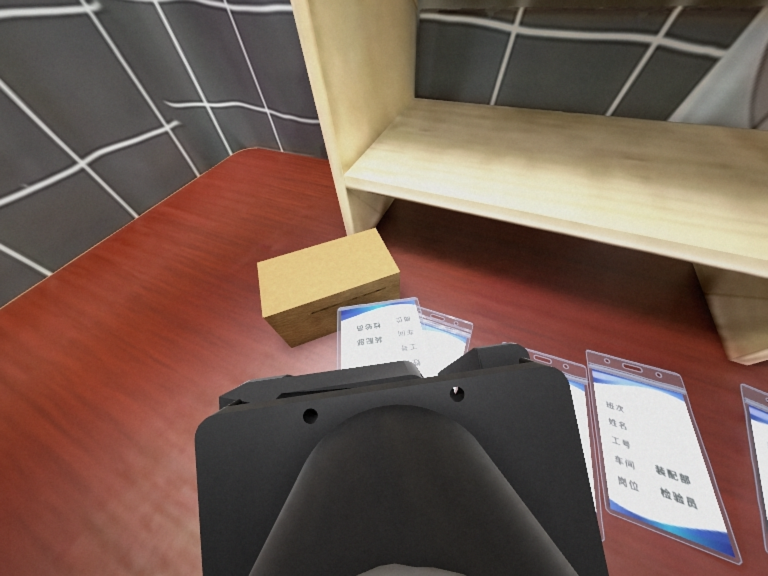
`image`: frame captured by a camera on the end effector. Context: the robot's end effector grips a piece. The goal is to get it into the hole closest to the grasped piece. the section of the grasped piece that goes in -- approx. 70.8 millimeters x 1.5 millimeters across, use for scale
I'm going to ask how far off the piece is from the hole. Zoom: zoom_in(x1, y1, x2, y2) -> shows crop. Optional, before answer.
zoom_in(230, 200, 460, 430)
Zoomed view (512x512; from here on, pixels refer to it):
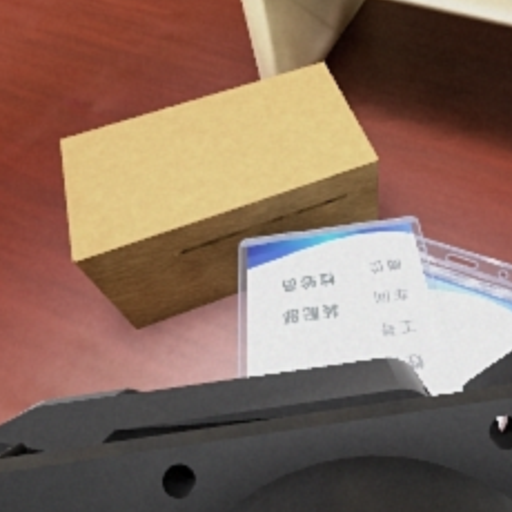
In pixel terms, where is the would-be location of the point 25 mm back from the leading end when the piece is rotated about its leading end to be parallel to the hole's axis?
[351, 280]
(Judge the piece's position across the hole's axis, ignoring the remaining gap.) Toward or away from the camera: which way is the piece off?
Away from the camera
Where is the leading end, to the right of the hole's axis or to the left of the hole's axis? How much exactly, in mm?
23.6 mm right
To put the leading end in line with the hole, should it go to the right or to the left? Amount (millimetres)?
23.6 mm left
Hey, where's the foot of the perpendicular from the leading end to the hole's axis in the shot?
[270, 245]
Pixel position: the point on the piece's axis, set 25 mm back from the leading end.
[335, 281]
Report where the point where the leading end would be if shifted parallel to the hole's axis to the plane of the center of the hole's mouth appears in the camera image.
[319, 207]
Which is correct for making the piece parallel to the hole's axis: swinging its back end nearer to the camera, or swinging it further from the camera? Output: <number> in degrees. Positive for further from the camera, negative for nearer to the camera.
7
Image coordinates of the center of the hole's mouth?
[262, 224]
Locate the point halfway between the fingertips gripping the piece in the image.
[353, 425]
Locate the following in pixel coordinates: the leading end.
[328, 227]
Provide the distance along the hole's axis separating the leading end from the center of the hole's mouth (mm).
10.4
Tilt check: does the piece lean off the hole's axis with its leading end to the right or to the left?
Right
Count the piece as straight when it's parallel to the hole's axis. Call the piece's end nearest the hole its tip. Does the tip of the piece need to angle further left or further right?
Further left
